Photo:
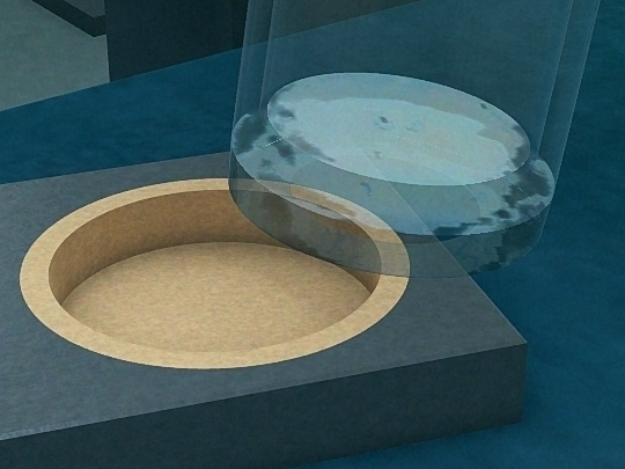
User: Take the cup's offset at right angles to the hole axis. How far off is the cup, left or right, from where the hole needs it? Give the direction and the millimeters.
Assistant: 35.1 mm right
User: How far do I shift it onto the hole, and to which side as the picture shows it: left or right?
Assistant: 35.1 mm to the left
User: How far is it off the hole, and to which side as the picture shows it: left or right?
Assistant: 35.1 mm to the right
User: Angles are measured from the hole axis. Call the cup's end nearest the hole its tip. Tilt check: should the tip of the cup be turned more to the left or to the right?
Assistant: right
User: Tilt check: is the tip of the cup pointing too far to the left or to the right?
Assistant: left
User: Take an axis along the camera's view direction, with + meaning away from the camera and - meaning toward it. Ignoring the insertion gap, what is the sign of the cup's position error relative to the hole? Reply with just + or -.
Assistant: +
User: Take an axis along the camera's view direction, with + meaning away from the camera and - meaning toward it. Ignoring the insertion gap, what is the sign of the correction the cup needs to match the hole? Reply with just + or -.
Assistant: -
